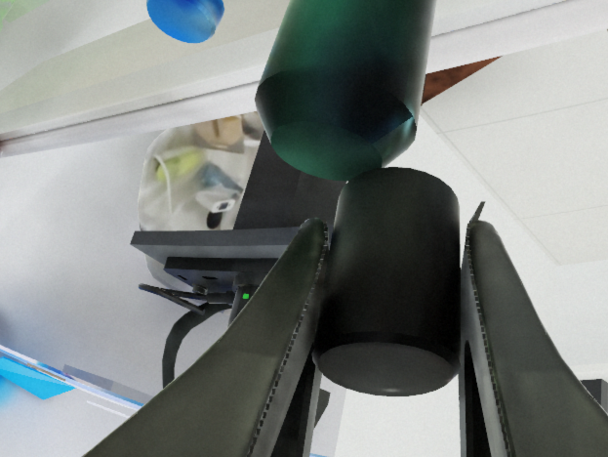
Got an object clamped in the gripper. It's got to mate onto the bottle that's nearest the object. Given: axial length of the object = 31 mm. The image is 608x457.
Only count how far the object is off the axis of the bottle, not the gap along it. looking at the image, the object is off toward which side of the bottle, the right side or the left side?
the right side

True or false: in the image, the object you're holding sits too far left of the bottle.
False

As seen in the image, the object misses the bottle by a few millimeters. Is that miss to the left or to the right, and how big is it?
To the right, 13.9 mm

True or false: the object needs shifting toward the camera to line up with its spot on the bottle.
True

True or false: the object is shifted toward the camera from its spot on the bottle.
False

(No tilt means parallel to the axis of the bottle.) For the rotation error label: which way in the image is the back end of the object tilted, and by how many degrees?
Right, 2°

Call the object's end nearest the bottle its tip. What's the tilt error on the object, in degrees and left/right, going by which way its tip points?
2° left

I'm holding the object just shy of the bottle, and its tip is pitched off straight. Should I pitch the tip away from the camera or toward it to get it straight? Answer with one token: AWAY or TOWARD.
TOWARD

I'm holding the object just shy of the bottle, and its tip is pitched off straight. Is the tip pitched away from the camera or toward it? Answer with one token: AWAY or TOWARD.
AWAY

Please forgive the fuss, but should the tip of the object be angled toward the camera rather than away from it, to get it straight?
Yes
